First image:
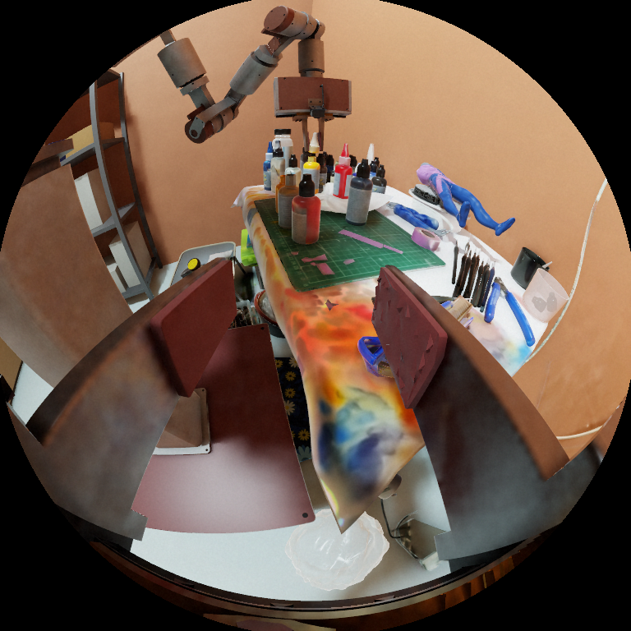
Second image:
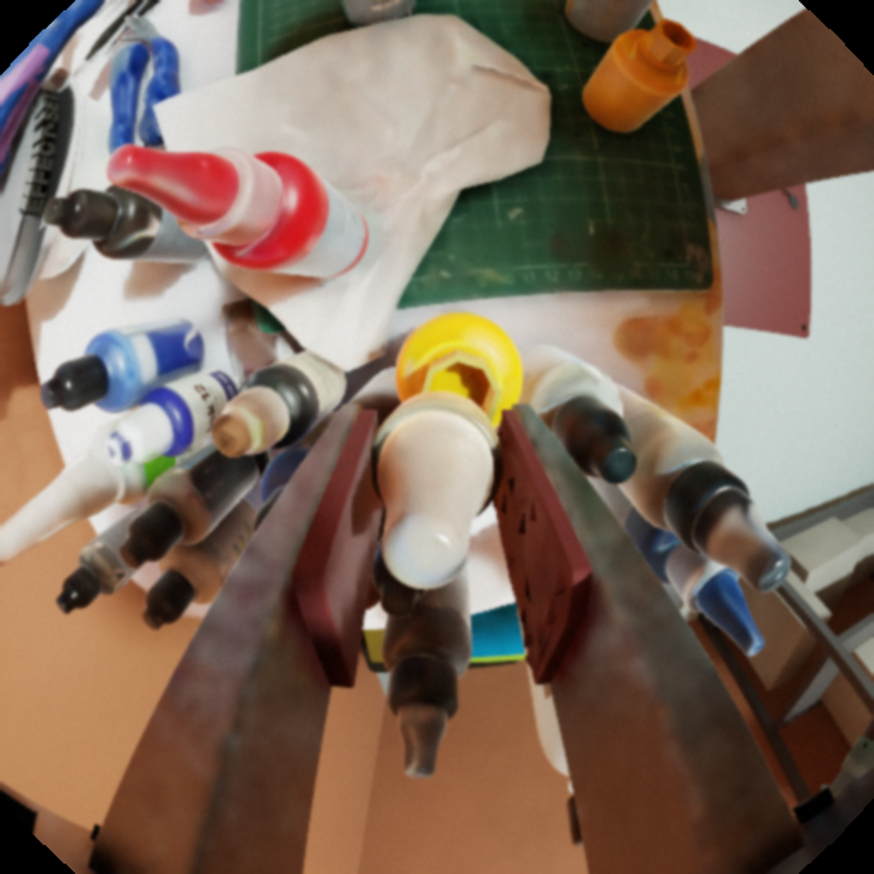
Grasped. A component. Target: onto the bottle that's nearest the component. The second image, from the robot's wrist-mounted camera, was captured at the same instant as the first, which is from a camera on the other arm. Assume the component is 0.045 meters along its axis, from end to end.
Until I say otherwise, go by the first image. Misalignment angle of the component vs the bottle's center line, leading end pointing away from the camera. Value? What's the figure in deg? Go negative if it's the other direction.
+9
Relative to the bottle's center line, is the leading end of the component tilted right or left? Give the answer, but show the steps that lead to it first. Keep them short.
Leading end at (313, 151)
30 mm back along its center line: (314, 139)
If it were straight, that would be at (314, 138)
The difference has a component of 0.4 px right
At about 0.49 px/mm, that's 0.4 / 0.49 = 0.8 mm
Its tail end leans asin(0.8 / 30) = 2° that way, so its leading end points left
Answer: Left
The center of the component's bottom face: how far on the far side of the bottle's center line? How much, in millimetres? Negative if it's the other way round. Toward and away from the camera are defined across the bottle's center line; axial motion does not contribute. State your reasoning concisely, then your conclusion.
The first image: leading end at (313, 151), bottle at (312, 156)
The second image: leading end at (438, 447), bottle at (460, 395)
Let g be the gap along the axis, d the offset away from the first image's camera, and s the offset to the right in the first image
s ≈ 2.4 mm
In the first image it looks 11.3 mm out along the axis: 0.99 g + 0.11 d = 11.3
In the second image it looks 10.0 mm out along the axis: 0.23 g + 0.92 d - 0.3 s = 10.0
Solving: g = 10.4 mm, d = 9.1 mm
Answer: +9.1
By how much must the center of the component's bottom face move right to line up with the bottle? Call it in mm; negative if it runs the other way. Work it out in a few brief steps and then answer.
Leading end at (313, 151), bottle at (312, 156)
Gap along the axis ≈ 10.3 mm
Pushed straight on, it lands at (313, 156)
Its miss has a component of 1.1 px right
Scale that way ≈ 0.48 px/mm
Offset = 1.1 / 0.48 = 2.3 mm
Answer: -2.3
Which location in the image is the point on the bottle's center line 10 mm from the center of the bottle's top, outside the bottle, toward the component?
(312, 152)
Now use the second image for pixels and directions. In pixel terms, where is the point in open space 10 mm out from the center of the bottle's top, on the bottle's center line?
(461, 407)
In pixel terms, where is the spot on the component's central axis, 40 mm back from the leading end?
(427, 530)
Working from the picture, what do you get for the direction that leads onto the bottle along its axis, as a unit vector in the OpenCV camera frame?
[0.04, -0.33, 0.94]
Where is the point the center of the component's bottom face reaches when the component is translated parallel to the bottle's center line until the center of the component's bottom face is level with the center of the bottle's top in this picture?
(440, 431)
